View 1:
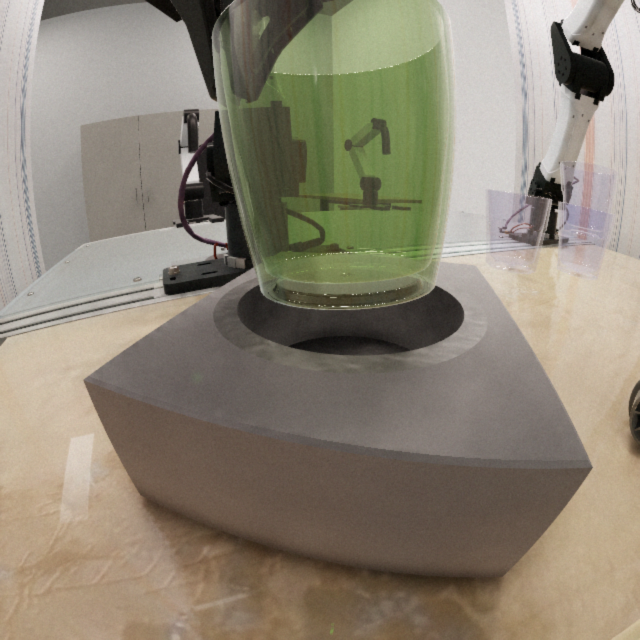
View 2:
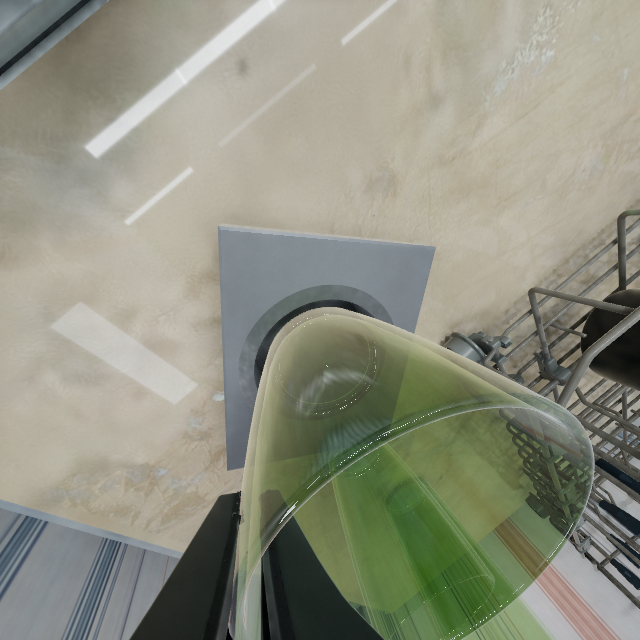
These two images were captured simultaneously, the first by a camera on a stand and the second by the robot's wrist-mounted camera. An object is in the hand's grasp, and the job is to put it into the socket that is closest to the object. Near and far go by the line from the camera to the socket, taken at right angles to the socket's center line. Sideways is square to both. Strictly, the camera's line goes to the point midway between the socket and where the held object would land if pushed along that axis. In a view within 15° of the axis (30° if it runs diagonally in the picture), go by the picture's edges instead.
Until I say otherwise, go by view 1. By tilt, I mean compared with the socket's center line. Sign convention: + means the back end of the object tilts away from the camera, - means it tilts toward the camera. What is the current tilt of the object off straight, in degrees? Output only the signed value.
+3

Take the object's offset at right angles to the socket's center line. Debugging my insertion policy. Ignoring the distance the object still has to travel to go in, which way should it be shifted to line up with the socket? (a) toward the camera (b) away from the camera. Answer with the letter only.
a

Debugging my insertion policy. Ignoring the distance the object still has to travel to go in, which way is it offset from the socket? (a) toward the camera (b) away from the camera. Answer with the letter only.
b

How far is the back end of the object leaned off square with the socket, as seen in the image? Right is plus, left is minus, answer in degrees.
-3°

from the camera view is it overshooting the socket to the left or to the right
to the left

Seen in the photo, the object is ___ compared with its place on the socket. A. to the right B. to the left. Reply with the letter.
B

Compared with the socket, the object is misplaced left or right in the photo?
Left
